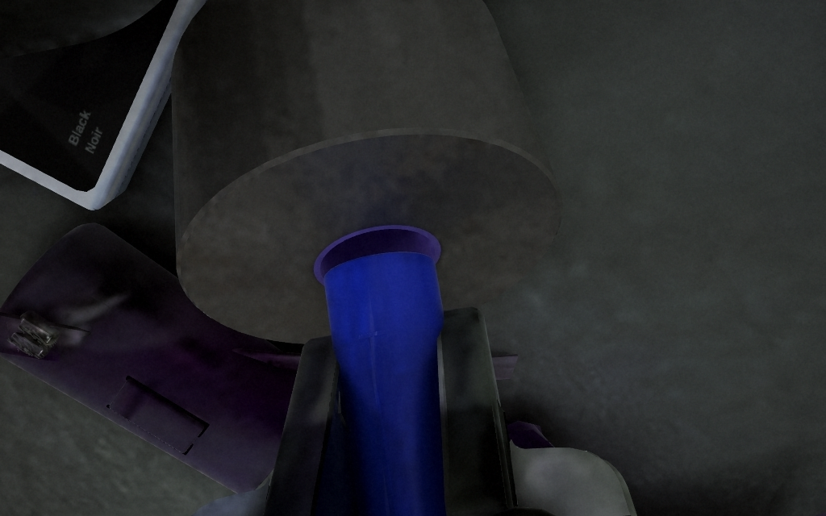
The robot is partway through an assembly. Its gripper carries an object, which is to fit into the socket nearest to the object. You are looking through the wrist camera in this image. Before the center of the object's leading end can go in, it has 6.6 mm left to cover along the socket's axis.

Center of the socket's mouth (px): [378, 262]
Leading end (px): [379, 270]
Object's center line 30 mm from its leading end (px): [410, 473]
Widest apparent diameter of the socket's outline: 116 px
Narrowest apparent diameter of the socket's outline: 59 px
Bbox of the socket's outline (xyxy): [319, 229, 434, 291]
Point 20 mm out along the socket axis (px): [400, 371]
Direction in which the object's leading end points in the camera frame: [-0.16, -0.94, 0.29]
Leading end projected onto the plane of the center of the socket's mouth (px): [372, 234]
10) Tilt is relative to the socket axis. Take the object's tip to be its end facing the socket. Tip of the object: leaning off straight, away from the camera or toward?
Toward
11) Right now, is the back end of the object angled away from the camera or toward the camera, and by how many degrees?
Away from the camera, 13 degrees
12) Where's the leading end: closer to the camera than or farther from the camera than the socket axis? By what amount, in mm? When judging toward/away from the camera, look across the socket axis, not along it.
Closer, 8.9 mm
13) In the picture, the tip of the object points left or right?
right
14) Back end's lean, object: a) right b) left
b
